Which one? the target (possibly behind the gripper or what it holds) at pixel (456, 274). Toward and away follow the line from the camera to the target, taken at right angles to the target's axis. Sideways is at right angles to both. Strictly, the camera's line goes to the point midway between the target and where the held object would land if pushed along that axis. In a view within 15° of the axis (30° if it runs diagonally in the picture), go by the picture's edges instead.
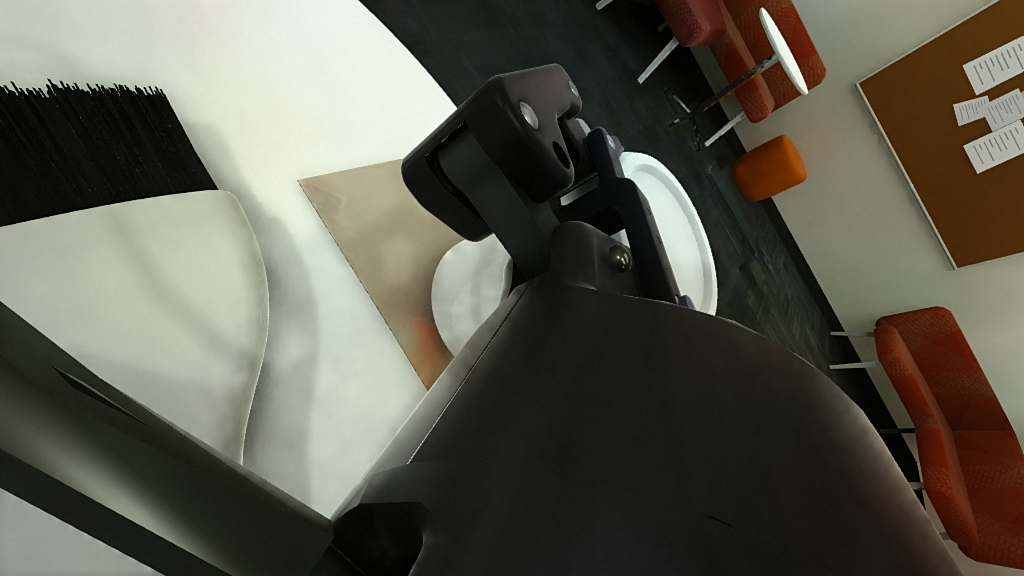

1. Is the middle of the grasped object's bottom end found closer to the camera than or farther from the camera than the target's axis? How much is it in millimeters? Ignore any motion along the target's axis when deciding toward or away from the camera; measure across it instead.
8.3 mm farther
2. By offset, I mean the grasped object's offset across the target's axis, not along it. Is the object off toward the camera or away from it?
away
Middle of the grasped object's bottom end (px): (494, 306)
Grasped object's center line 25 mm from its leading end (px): (519, 297)
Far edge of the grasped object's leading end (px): (535, 280)
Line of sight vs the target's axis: 36.7°
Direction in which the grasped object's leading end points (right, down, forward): [-0.63, 0.26, 0.73]
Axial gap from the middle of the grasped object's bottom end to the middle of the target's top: 7.3 mm
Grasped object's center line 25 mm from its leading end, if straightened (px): (518, 295)
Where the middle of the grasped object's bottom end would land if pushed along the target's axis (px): (487, 309)
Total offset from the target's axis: 31.0 mm
